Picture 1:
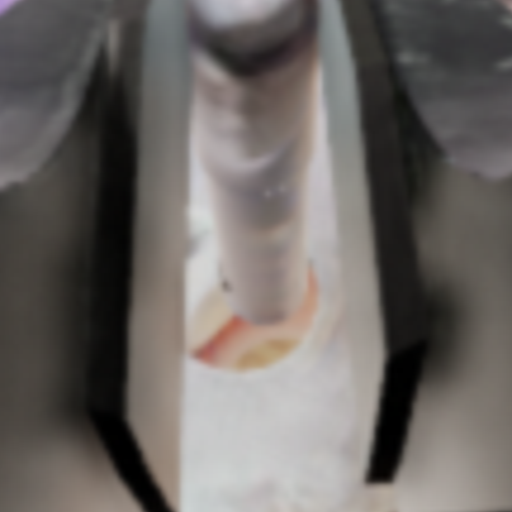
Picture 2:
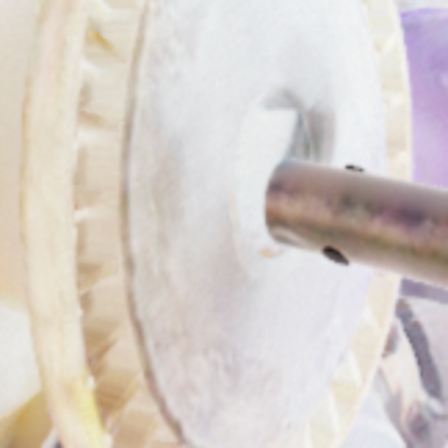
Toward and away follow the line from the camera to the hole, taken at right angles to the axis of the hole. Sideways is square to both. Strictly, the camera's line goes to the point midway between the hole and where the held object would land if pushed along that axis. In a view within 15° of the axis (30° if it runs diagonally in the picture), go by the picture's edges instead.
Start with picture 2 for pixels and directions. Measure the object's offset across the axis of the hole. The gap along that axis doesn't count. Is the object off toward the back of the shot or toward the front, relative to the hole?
Toward the front
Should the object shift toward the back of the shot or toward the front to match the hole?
Toward the back
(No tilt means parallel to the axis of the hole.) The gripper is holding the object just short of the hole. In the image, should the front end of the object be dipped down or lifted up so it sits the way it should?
down
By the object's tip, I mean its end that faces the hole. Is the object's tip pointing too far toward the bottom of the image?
No
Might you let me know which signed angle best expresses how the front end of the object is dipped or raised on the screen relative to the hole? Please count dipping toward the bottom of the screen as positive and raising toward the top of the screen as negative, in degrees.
-3.5°
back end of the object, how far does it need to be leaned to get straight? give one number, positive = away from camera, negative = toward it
+2.9°
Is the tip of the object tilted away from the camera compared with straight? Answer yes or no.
yes
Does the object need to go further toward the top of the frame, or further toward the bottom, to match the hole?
Further toward the top
